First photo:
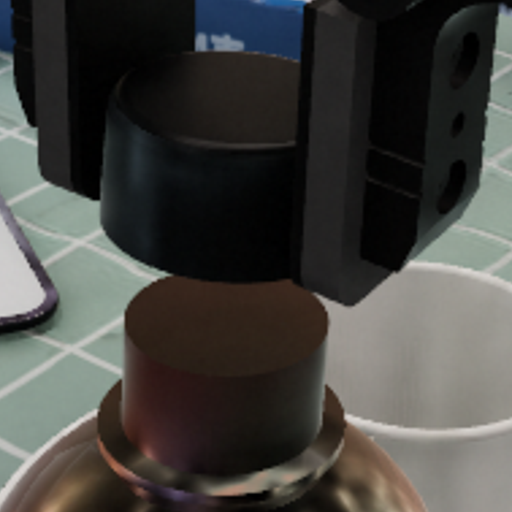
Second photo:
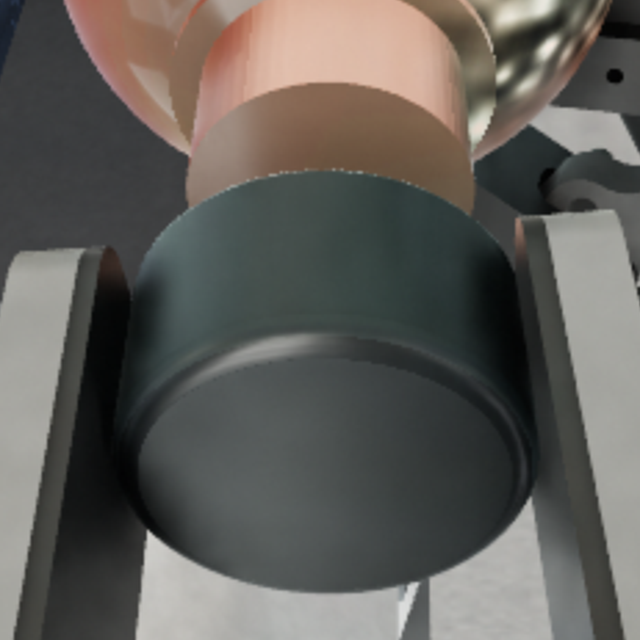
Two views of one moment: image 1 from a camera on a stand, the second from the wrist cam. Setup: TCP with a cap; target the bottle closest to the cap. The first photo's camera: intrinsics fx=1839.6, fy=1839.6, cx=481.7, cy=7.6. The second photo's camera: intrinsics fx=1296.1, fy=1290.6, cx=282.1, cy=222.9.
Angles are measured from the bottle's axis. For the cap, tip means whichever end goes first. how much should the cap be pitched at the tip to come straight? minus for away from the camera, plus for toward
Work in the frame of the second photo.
+2°
